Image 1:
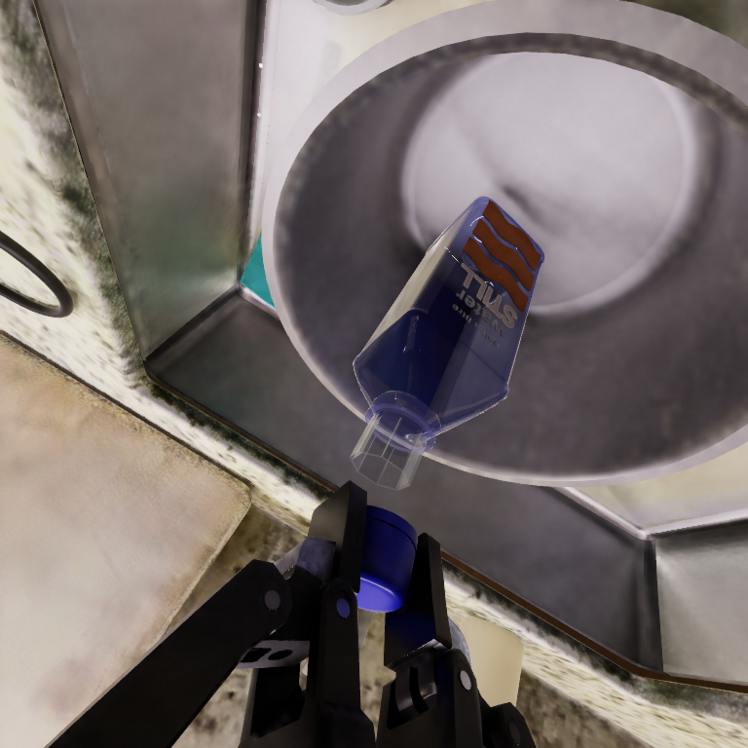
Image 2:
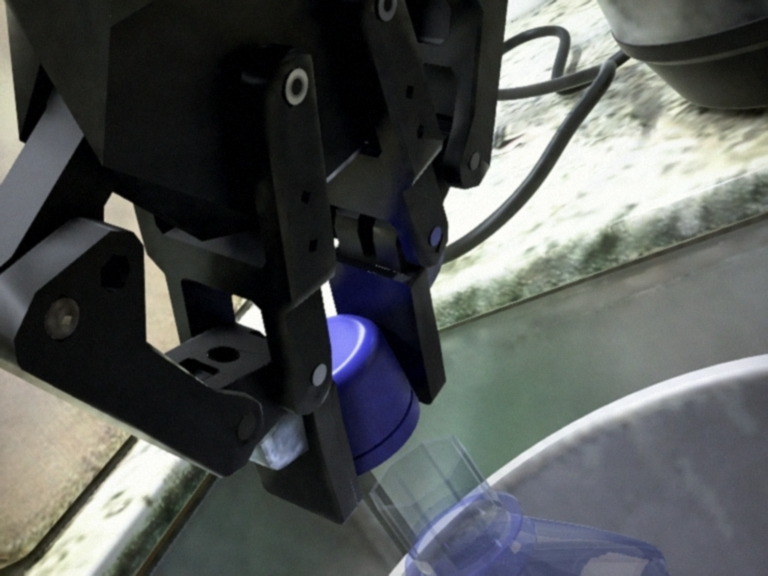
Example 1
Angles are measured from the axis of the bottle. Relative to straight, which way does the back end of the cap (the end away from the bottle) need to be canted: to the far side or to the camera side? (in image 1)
Far side
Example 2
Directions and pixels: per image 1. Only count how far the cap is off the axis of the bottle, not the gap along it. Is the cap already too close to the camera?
No
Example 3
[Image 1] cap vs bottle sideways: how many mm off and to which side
7.7 mm, right
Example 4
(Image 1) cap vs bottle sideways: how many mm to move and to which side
7.7 mm, left
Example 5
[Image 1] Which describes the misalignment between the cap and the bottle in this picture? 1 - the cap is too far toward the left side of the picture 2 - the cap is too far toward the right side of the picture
2
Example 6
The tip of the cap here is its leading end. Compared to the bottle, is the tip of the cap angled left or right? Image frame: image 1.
Left.
